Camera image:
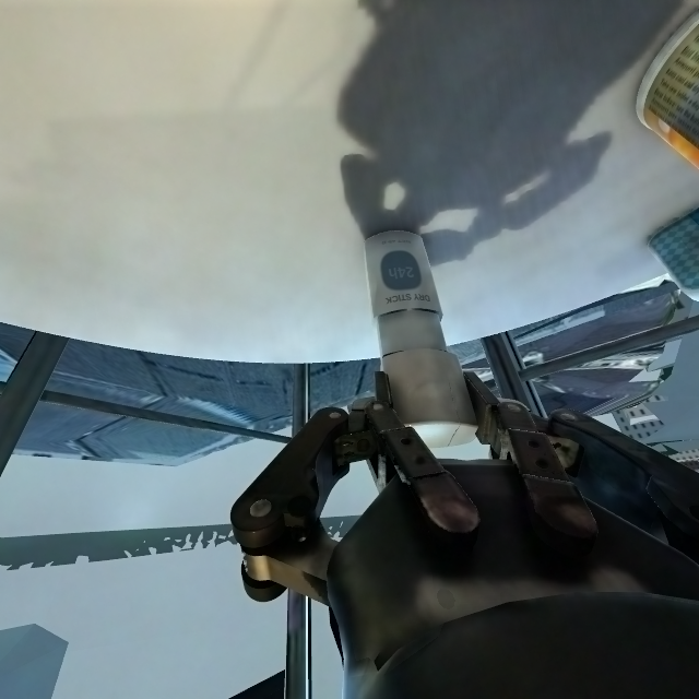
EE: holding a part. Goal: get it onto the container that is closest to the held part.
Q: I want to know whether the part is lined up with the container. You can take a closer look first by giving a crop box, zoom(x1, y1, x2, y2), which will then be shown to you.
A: zoom(350, 300, 490, 440)
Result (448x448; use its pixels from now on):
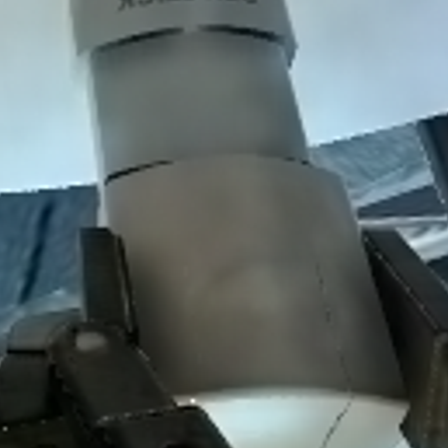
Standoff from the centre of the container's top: 4.1 mm
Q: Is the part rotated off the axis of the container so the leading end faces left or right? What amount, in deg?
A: Right, 1 degree
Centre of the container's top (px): [205, 189]
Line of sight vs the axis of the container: 64 degrees
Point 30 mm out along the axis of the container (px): [233, 342]
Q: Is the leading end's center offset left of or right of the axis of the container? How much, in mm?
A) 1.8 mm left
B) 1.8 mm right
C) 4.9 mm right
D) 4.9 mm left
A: B
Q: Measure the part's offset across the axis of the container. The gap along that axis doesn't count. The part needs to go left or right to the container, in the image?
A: Left
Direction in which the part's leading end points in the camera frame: [0.01, -0.75, 0.66]
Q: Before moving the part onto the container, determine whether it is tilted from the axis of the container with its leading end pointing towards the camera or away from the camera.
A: Away
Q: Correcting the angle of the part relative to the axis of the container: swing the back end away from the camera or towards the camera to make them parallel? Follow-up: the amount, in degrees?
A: Away, 12 degrees
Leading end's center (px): [218, 207]
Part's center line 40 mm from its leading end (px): [254, 405]
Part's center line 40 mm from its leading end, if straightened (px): [260, 422]
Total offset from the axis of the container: 1.8 mm
